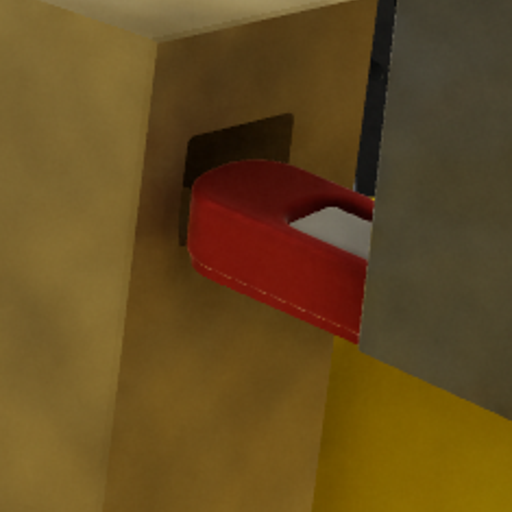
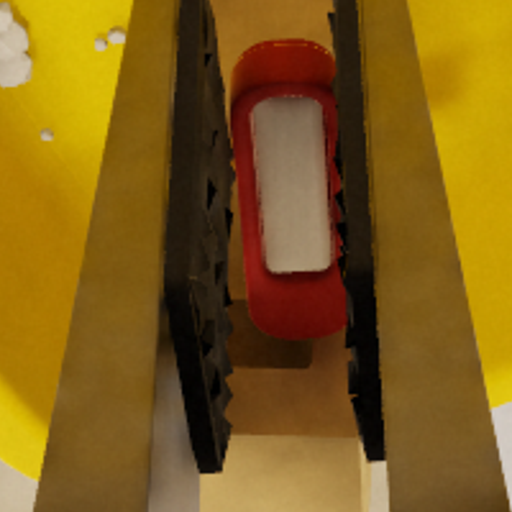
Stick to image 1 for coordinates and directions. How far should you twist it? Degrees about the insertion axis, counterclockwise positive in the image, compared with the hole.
-6.5
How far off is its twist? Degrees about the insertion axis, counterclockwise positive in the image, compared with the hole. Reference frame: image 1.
+6.5
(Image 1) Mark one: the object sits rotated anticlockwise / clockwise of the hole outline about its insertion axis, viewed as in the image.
anticlockwise
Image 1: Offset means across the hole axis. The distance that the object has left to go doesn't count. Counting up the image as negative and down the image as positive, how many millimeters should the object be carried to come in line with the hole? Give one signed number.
-2.9 mm
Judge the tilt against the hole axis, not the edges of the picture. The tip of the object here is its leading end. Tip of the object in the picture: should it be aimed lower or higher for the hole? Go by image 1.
lower
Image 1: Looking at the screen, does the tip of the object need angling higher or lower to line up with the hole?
Lower
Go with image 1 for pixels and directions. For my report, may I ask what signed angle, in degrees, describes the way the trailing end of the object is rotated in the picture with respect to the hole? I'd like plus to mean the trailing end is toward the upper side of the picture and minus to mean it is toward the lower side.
-2.9°
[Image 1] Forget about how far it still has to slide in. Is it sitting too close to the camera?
Yes
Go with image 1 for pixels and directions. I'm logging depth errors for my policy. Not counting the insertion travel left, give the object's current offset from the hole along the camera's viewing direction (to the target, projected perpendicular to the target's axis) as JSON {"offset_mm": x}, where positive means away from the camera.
{"offset_mm": -5.8}
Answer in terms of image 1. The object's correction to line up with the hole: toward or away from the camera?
Away
